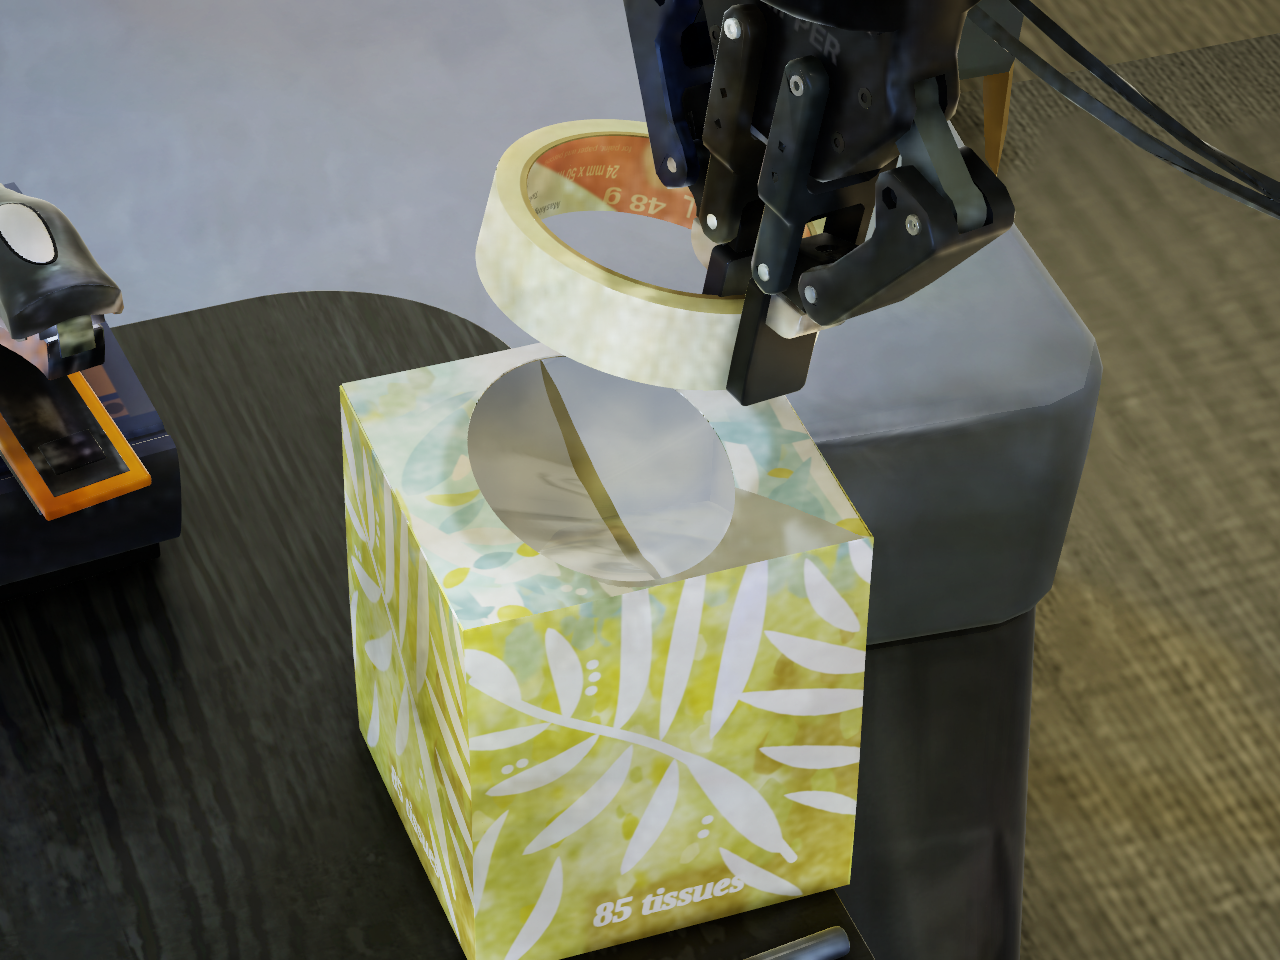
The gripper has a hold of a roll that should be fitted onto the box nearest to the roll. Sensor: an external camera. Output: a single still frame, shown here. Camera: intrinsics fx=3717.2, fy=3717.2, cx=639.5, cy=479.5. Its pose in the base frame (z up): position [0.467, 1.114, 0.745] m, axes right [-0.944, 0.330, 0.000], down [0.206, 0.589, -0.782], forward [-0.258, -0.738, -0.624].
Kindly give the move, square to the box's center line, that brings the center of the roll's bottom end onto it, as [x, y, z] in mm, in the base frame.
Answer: [19.7, 18.2, 0.0]

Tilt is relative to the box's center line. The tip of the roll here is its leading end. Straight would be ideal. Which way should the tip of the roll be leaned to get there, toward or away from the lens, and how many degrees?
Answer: Away from the lens, 4°

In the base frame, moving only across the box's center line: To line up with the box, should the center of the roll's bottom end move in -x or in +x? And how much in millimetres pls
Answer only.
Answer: +x, 19.7 mm

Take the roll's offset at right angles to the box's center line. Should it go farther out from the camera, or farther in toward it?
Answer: Farther in toward the camera, 23.6 mm.

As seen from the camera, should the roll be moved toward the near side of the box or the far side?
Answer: near

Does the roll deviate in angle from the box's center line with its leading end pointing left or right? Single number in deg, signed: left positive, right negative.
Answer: 14

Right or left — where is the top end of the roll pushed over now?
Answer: It is pushed over to the right.

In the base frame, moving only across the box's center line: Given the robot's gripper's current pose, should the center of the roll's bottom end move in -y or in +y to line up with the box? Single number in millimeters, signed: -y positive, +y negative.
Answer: -18.2

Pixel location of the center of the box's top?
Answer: (600, 457)

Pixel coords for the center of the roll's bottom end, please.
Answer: (647, 290)

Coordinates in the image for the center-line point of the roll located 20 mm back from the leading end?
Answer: (665, 227)

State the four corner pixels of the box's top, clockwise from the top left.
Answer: (341, 379), (724, 301), (873, 539), (461, 632)

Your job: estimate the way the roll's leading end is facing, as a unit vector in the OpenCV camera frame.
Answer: [-0.24, 0.80, 0.55]

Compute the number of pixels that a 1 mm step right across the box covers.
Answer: 3.7

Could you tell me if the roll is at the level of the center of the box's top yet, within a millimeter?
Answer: No

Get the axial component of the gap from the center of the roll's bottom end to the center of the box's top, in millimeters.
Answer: 38.0 mm

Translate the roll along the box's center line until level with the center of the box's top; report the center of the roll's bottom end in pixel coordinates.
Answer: (647, 403)
